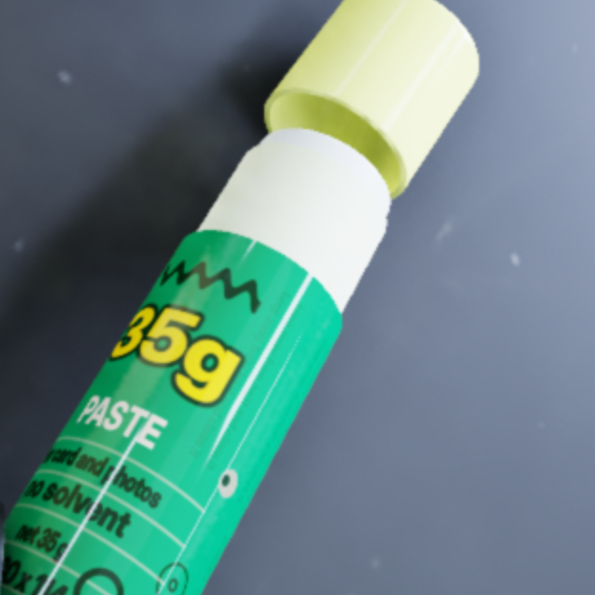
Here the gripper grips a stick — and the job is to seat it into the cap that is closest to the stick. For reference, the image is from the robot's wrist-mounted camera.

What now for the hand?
Tilt the stick's tail end 4.2° left and 3.1° away from the camera, pivoting on its leading end. Move the stick 1.7 mm left and 11.9 mm away from the camera. Then slide it straight in.
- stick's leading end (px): (324, 176)
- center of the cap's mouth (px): (333, 147)
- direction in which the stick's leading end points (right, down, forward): [0.51, -0.74, 0.44]
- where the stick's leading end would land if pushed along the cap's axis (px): (361, 124)
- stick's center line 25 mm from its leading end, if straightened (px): (247, 284)
